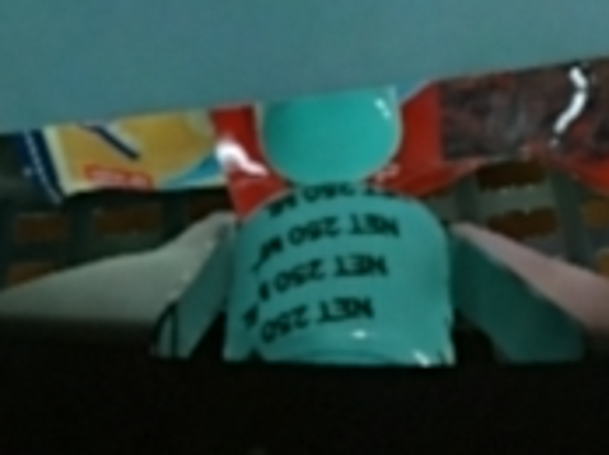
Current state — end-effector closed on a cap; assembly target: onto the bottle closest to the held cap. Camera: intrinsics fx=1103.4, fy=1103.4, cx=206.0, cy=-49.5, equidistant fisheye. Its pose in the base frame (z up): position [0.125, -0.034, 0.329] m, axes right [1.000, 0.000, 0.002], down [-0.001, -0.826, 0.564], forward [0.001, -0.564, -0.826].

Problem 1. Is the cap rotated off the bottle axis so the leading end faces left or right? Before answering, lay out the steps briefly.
Leading end at (339, 249)
20 mm back along its center line: (338, 355)
If it were straight, that would be at (351, 355)
The difference has a component of 13.0 px left
At about 7.04 px/mm, that's 13.0 / 7.04 = 1.8 mm
Its tail end leans asin(1.8 / 20) = 5° that way, so its leading end points right
=> Right

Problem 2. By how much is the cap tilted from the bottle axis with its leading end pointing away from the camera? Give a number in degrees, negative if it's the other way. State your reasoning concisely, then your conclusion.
If it were straight, the cap would be seen about 50° from end-on
It's seen about 50° from end-on
Its tail end leans 50 - 50 = 0°
=> 0

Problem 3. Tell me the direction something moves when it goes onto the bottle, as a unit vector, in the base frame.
[0.00, 0.00, -1.00]

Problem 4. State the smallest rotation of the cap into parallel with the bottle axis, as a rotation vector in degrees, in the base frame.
[0, 5, 0]

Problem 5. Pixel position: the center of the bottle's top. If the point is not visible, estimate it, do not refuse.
(330, 141)

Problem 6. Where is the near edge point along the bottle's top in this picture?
(324, 88)

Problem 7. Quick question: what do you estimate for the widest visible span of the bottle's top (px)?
141

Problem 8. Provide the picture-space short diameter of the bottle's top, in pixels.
100

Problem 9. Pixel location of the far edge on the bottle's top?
(336, 188)

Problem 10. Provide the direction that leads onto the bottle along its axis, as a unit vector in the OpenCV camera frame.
[0.00, -0.56, 0.83]

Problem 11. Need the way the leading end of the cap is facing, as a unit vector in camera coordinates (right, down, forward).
[0.09, -0.56, 0.82]

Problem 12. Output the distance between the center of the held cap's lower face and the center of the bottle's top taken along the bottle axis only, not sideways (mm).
24.1

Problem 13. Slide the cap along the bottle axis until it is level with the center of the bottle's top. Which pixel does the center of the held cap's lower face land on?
(327, 141)
